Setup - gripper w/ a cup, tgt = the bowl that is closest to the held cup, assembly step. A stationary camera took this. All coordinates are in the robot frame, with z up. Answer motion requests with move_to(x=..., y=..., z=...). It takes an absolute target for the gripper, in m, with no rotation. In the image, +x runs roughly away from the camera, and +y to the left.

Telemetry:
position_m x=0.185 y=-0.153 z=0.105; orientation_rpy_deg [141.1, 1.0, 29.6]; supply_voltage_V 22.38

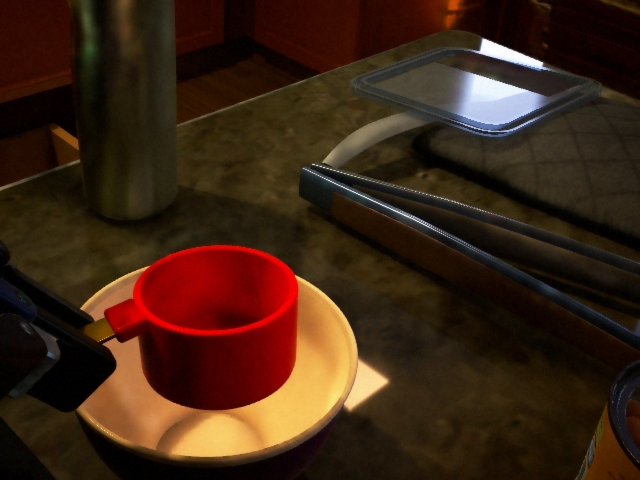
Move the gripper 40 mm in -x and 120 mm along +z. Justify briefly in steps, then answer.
Now at x=0.185 y=-0.153 z=0.105
Move by x=-0.040 y=0.000 z=0.120
x: 0.185 - 0.040 = 0.145
y: -0.153 + 0.000 = -0.153
z: 0.105 + 0.120 = 0.225
Answer: move_to(x=0.145, y=-0.153, z=0.225)

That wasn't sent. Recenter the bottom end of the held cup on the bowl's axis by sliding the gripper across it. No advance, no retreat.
move_to(x=0.217, y=-0.148, z=0.105)
